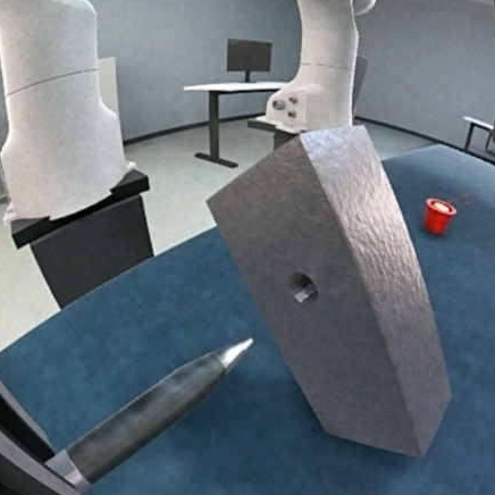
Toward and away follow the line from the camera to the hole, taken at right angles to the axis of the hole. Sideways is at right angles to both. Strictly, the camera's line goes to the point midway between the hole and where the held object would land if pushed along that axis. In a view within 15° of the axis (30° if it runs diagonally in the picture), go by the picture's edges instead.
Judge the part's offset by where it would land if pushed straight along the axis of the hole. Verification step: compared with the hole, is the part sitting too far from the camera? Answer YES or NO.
YES

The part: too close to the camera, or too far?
Too far

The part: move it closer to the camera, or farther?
Closer

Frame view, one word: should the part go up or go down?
up

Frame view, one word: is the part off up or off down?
down

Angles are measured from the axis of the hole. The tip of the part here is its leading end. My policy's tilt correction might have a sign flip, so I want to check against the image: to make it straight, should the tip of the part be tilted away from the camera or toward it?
The tip should be tilted toward the camera.

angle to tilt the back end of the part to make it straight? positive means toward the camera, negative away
-7°

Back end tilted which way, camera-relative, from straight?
Toward the camera.
